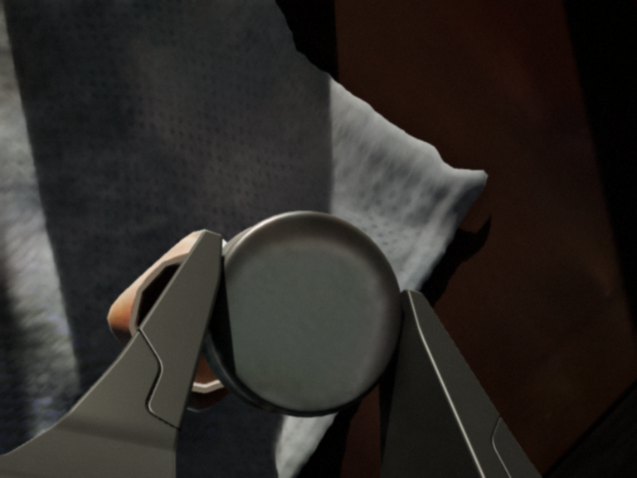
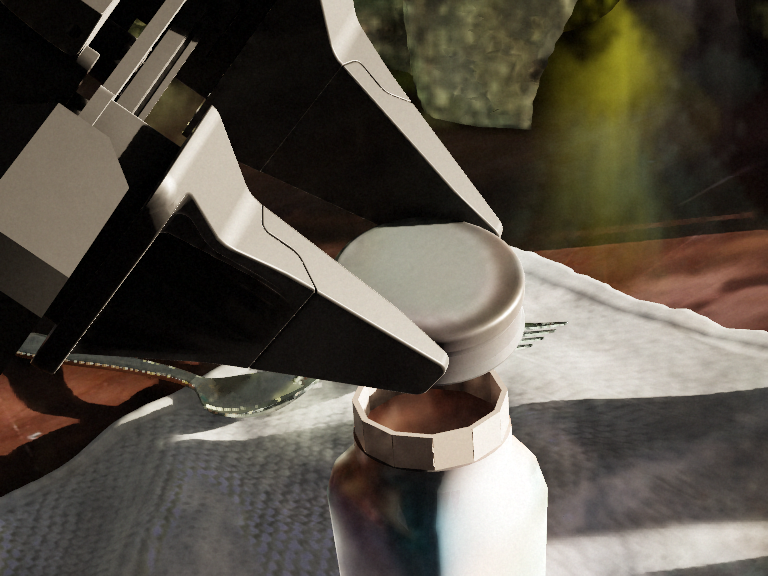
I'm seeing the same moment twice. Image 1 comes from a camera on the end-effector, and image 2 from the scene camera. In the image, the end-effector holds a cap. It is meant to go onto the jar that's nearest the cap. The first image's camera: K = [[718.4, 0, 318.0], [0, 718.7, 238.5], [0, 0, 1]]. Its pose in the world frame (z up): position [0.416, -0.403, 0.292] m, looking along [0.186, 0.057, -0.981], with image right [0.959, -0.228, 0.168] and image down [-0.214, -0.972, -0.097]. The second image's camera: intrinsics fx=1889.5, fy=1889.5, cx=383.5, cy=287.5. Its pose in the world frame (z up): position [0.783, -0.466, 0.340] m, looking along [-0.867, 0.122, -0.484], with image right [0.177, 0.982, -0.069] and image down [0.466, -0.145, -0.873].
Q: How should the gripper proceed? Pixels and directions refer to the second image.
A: Swing the cap's rear end 2.6 degrees left and 10.8 degrees away from the camera, pivoting on its leading end. Move the cap 19.1 mm away from the camera. Then slide it straight on.
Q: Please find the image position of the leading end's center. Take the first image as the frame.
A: [292, 315]
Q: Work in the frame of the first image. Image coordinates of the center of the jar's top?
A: [201, 321]
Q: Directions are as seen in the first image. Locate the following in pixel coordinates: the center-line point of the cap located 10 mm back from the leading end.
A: [307, 312]
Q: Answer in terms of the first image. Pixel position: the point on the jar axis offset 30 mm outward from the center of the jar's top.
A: [203, 323]
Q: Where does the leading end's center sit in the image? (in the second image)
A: [426, 321]
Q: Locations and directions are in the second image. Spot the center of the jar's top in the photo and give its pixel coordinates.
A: [429, 394]
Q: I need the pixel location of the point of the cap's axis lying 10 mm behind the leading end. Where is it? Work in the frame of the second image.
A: [426, 285]
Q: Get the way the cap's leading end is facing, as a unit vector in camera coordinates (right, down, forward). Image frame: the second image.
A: [0.02, 0.77, 0.64]
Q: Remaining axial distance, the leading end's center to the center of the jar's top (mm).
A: 30.7 mm
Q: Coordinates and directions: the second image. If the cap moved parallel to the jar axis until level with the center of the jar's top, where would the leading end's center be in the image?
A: [434, 440]
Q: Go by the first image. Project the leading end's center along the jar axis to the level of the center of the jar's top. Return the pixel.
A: [276, 314]
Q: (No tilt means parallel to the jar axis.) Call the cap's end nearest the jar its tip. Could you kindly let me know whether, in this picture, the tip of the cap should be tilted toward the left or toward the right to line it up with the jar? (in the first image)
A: The tip should be tilted toward the right.
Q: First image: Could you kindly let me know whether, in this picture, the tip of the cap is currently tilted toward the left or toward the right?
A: The tip is tilted toward the left.
